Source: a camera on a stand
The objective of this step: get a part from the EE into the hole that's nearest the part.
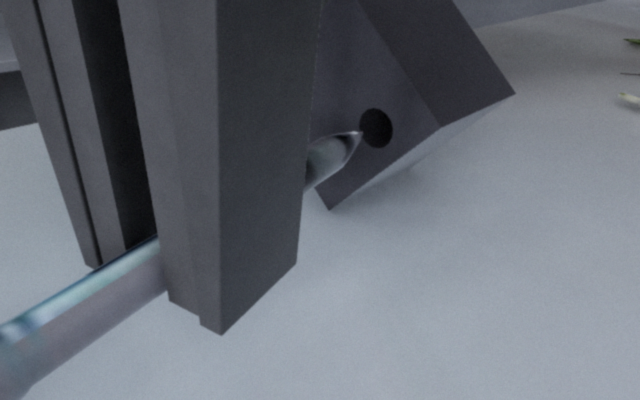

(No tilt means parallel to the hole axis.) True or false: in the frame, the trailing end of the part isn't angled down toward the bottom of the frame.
False

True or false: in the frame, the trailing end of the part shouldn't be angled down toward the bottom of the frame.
True
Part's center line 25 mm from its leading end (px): (318, 161)
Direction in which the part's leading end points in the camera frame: [0.51, -0.39, 0.76]
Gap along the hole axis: 7.3 mm
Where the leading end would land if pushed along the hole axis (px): (376, 127)
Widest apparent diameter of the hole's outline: 41 px
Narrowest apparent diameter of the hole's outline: 32 px
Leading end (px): (362, 133)

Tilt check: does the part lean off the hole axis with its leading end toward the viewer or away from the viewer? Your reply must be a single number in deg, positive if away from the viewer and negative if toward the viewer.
8

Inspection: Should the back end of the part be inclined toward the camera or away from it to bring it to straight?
The back end should be inclined 8° away from the camera.

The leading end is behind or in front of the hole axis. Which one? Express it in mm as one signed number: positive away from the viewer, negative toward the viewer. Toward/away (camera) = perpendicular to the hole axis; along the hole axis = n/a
-0.3
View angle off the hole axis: 38°
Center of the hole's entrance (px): (375, 128)
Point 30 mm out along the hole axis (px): (310, 153)
